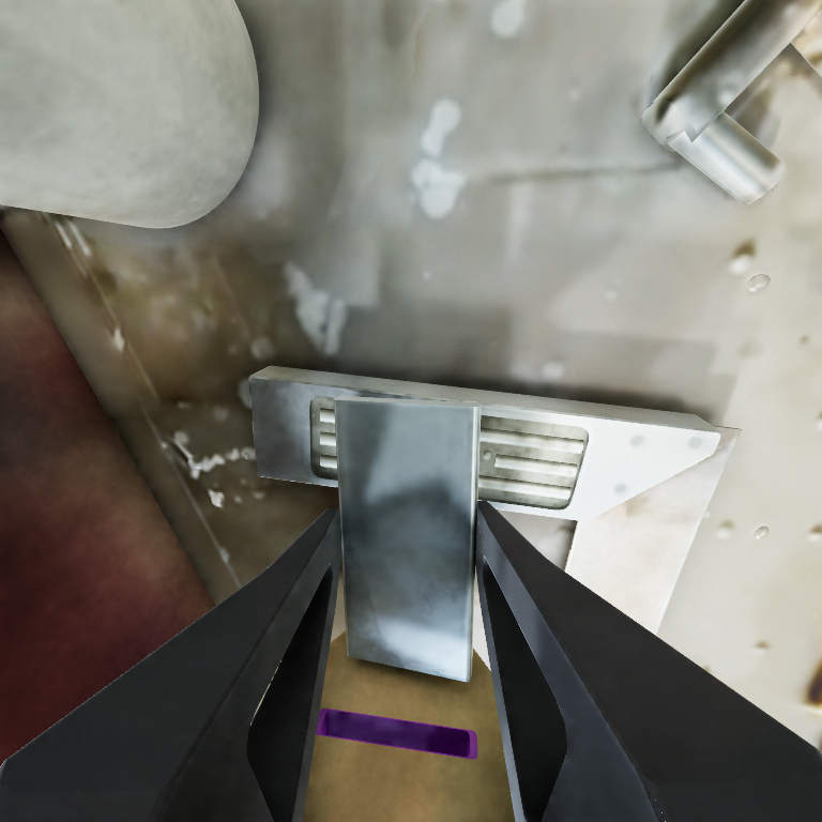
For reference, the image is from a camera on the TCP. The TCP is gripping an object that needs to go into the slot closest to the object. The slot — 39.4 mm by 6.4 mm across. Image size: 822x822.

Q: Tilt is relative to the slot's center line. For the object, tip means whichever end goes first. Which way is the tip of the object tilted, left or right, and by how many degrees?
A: Right, 4 degrees
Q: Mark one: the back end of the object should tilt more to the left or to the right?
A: right
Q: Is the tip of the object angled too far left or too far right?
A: Too far right
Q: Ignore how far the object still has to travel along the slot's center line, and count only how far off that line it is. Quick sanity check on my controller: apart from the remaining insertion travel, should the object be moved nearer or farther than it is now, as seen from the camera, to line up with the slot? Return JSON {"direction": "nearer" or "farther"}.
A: {"direction": "nearer"}
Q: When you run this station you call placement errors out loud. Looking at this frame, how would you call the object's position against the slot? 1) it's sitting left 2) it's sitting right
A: 2
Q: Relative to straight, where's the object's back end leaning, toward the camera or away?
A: It's leaning away from the camera.
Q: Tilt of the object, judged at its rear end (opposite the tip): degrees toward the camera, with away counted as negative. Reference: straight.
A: -5°
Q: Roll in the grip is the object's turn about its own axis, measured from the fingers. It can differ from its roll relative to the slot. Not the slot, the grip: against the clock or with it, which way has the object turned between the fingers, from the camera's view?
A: with
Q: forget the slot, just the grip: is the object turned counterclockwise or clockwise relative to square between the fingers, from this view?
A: clockwise
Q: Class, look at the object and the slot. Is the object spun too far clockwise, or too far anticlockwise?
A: clockwise
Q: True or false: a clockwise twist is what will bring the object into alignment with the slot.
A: False
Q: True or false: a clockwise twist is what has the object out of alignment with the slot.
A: True
